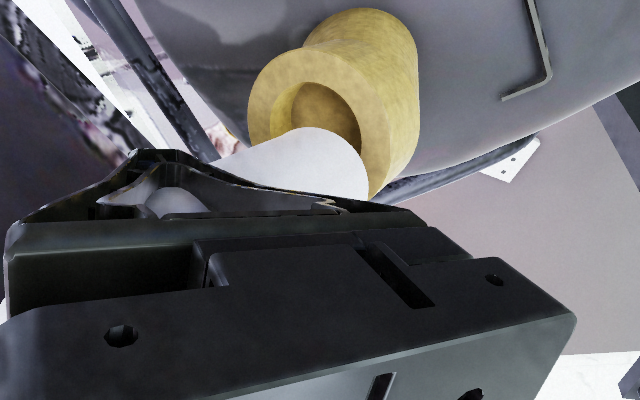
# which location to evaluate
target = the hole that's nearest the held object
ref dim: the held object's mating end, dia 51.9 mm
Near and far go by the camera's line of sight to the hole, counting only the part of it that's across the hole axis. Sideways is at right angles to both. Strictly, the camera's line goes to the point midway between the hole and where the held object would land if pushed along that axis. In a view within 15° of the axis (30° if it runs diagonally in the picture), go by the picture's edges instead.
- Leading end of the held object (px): (314, 183)
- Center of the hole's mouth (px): (313, 136)
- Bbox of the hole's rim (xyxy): [269, 81, 361, 186]
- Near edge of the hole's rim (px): (352, 110)
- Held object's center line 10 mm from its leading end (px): (305, 189)
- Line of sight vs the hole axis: 37°
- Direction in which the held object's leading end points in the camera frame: [0.37, -0.29, 0.88]
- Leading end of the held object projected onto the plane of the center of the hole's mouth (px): (336, 168)
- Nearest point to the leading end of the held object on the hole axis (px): (289, 149)
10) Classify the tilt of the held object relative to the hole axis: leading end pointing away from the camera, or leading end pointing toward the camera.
Away
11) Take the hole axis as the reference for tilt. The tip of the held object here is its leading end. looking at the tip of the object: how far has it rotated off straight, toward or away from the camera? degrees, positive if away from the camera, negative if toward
+12°
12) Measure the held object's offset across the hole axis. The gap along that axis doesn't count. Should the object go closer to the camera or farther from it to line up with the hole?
Farther
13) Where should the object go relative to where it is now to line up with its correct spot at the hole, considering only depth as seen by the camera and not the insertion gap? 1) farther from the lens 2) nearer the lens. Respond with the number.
1
